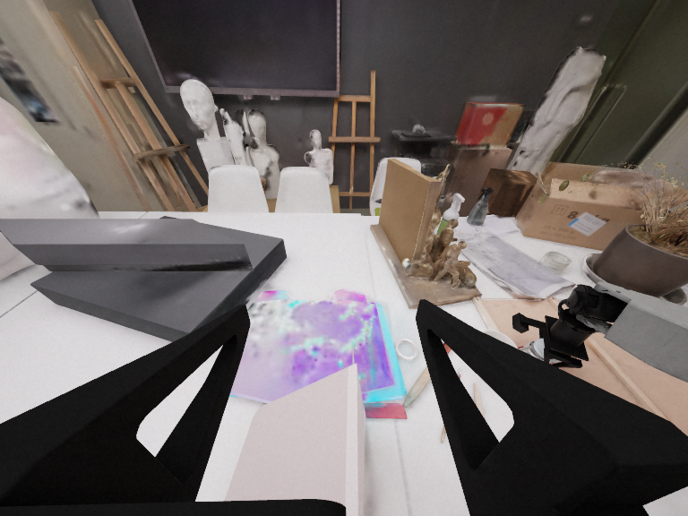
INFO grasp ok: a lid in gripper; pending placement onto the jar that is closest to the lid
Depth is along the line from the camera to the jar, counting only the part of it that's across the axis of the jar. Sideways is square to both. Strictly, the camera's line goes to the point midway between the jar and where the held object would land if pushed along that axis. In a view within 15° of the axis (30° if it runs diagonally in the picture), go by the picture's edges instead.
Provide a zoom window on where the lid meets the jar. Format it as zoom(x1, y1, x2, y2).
zoom(500, 300, 600, 400)
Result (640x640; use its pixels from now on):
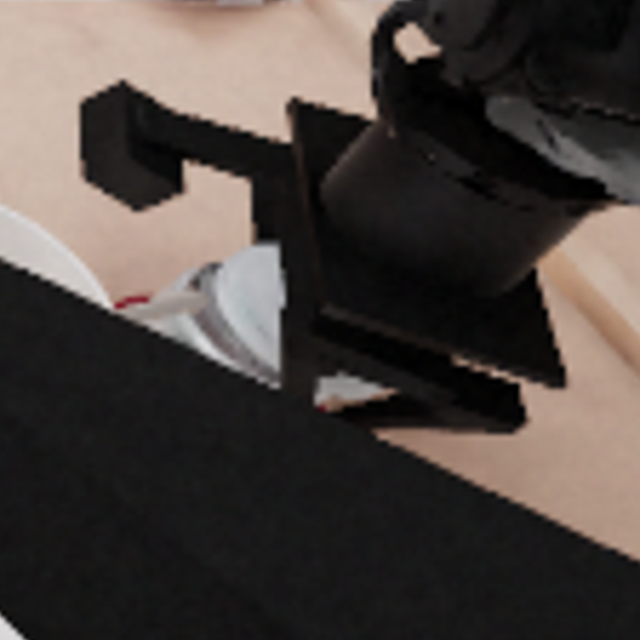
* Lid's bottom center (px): (300, 323)
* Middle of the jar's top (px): (269, 319)
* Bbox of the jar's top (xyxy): [194, 259, 349, 383]
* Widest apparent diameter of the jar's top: 176 px
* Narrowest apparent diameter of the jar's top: 86 px
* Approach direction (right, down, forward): [-0.02, 0.76, 0.65]
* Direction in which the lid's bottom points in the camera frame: [-0.01, 0.75, 0.66]
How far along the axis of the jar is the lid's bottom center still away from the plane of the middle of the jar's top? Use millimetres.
Can't tell exactly from this far: roughly 0 to 43 mm. A closer look would help.
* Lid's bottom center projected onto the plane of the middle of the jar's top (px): (293, 329)
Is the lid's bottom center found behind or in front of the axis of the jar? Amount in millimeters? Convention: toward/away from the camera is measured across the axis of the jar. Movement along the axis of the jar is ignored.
Hard to tell from this view: probably between 6.0 mm in front and 9.0 mm behind. A closer look or another angle would help.
